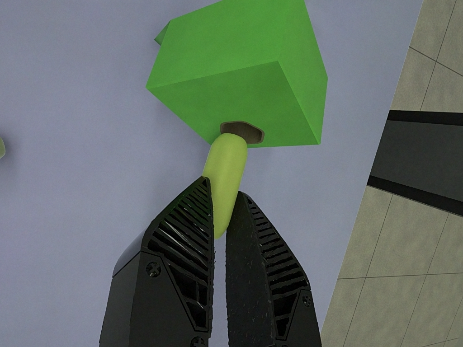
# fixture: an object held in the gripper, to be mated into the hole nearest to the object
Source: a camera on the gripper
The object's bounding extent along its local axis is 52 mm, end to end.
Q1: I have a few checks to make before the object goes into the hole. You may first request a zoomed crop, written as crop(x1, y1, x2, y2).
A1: crop(190, 60, 360, 230)
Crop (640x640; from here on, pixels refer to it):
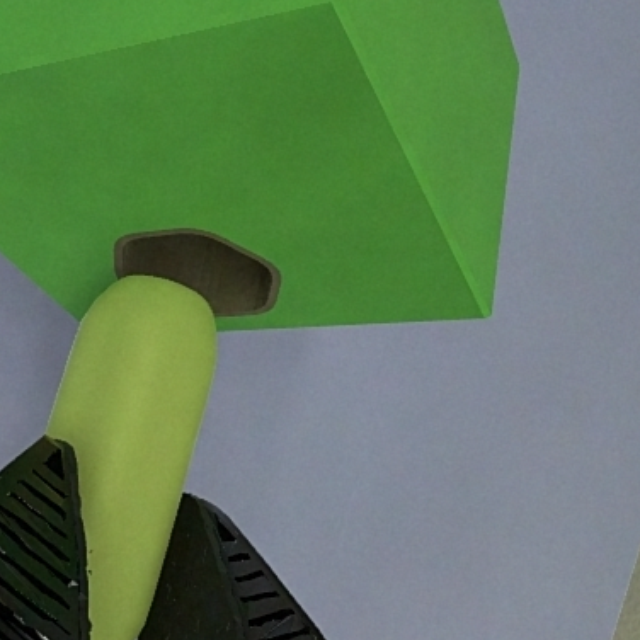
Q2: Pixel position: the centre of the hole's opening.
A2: (196, 276)
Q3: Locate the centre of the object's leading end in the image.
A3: (164, 294)
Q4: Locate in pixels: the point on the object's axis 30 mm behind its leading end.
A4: (104, 498)
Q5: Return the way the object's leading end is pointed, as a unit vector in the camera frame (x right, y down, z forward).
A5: [0.27, -0.93, 0.24]
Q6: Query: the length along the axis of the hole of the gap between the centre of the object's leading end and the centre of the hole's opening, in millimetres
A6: 5.2 mm
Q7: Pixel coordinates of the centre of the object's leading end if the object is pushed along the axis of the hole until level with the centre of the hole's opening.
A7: (171, 262)
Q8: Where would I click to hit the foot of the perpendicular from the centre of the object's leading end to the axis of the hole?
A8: (188, 308)
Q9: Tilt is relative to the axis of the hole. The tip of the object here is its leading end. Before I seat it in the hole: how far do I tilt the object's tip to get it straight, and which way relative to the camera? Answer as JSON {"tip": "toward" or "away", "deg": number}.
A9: {"tip": "away", "deg": 6}
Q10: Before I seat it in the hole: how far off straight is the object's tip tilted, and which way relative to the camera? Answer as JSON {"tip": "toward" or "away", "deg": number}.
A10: {"tip": "toward", "deg": 6}
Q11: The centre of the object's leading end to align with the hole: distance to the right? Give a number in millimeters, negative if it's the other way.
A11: 3.8
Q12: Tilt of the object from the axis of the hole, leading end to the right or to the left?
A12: Right
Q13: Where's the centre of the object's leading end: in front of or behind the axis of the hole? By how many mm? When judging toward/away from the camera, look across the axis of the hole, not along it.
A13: In front, 2.3 mm
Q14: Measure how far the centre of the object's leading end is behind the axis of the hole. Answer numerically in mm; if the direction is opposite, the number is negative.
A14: -2.3
